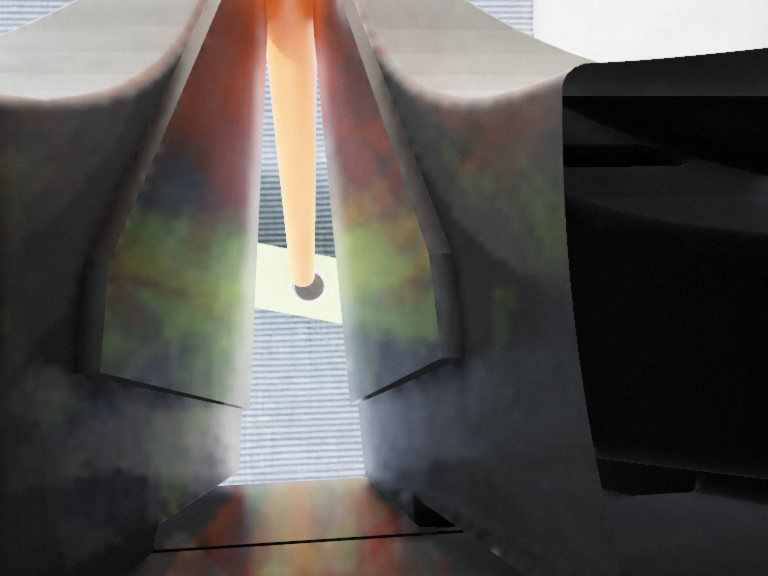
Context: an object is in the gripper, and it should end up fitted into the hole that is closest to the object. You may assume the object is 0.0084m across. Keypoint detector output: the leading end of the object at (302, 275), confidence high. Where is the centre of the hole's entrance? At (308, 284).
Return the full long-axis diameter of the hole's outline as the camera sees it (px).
33 px

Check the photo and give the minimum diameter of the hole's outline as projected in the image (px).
32 px

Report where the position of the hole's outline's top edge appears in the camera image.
(308, 268)

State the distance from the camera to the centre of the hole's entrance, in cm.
27.8 cm

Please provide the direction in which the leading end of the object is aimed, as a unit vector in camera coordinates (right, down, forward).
[-0.10, 0.26, 0.96]

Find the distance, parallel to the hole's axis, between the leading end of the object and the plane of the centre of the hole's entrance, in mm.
Unclear from nearly end-on: probably 6 to 35 mm. A side view would settle it.

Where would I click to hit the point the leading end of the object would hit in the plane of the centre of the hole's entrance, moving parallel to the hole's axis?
(303, 277)

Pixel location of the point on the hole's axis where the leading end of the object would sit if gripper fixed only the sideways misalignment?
(307, 283)

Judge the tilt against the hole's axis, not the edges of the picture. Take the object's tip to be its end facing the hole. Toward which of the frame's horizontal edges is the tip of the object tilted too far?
Toward the bottom edge

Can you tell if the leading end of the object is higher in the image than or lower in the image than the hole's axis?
higher

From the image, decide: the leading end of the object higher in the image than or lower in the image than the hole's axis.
higher

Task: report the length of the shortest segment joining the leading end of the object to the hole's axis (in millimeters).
3.1 mm
